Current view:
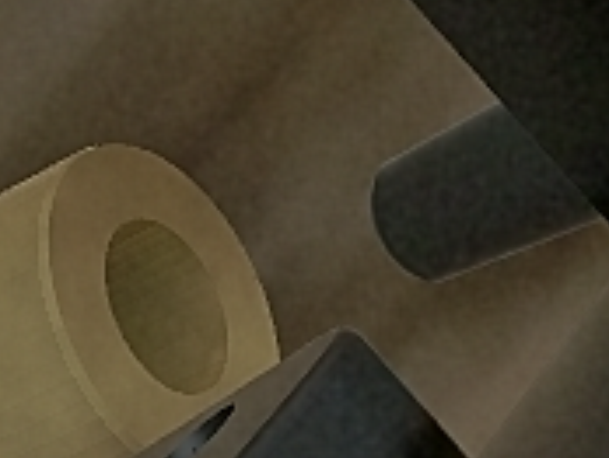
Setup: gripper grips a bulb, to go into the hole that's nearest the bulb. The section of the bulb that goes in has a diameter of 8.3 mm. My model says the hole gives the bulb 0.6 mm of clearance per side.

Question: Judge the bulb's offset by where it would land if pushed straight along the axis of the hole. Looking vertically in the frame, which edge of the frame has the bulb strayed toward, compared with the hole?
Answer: The bottom edge
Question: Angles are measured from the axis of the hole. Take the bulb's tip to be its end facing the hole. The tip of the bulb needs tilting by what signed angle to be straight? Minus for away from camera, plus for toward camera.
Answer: -4°
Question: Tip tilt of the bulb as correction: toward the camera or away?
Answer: As correction, the tip should be tilted 4° away from the camera.
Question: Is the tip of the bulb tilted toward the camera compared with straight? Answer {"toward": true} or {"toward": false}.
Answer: {"toward": true}
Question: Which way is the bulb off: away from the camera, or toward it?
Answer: away
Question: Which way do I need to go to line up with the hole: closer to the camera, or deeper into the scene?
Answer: Closer to the camera.
